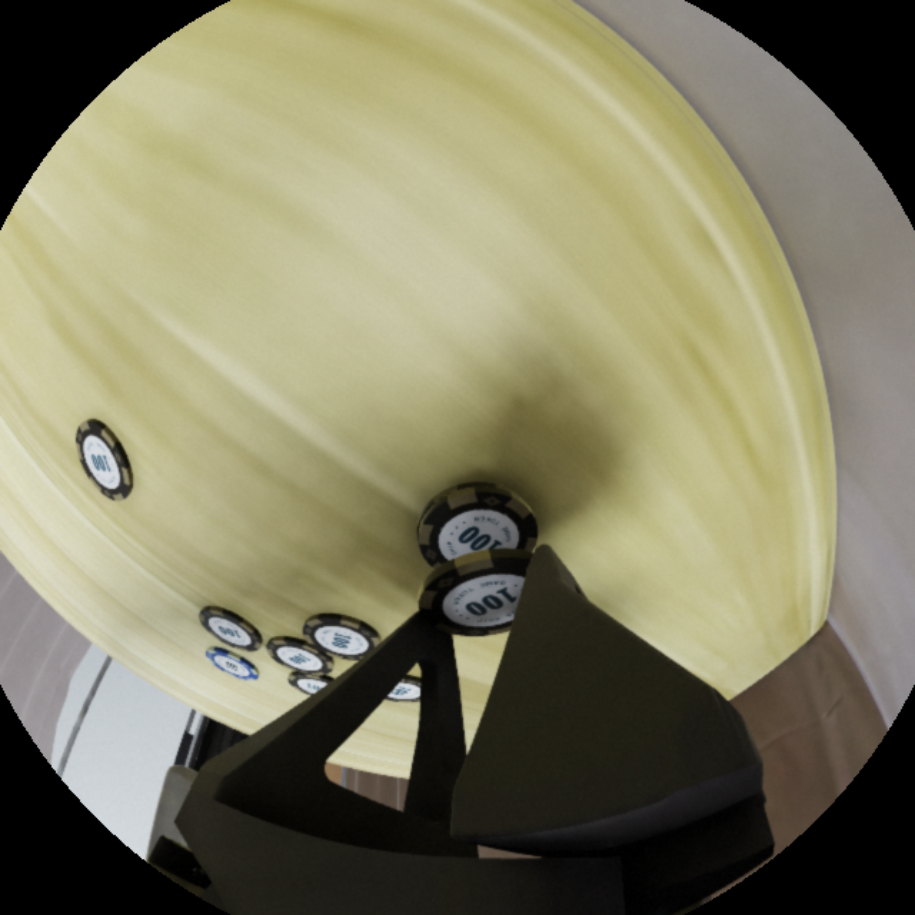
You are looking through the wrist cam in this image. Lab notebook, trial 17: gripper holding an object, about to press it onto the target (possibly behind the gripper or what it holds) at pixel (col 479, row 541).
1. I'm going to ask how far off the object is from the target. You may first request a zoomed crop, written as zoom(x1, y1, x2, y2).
zoom(360, 460, 600, 700)
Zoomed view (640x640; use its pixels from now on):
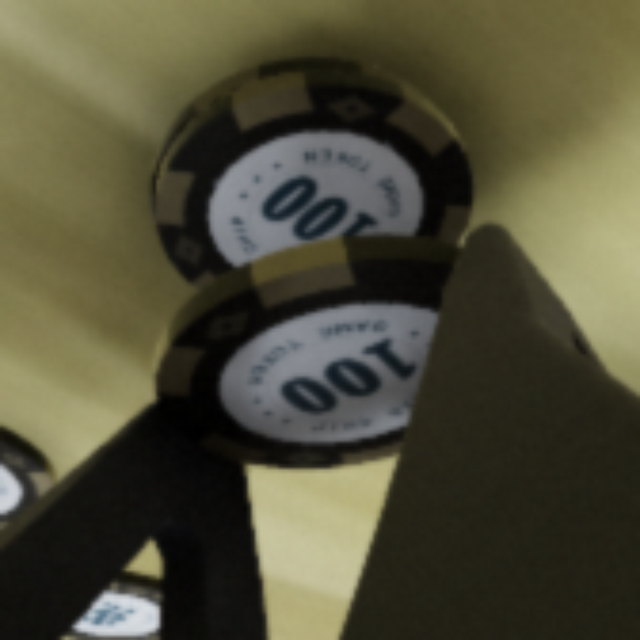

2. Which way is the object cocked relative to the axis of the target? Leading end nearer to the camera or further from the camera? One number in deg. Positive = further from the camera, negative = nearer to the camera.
-5

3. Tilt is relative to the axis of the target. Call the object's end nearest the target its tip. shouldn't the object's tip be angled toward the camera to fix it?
no

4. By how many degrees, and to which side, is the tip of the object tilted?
2° to the left

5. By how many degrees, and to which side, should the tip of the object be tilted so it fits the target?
2° to the right

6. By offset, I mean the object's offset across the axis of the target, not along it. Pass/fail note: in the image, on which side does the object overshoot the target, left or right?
Right

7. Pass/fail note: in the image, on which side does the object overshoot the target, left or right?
Right
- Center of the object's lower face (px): (342, 356)
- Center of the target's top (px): (316, 217)
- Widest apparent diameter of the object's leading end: 374 px
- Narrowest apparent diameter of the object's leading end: 206 px
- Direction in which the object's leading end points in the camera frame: [-0.09, -0.54, 0.83]

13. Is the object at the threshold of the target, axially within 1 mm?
No
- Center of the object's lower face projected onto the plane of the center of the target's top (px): (323, 218)
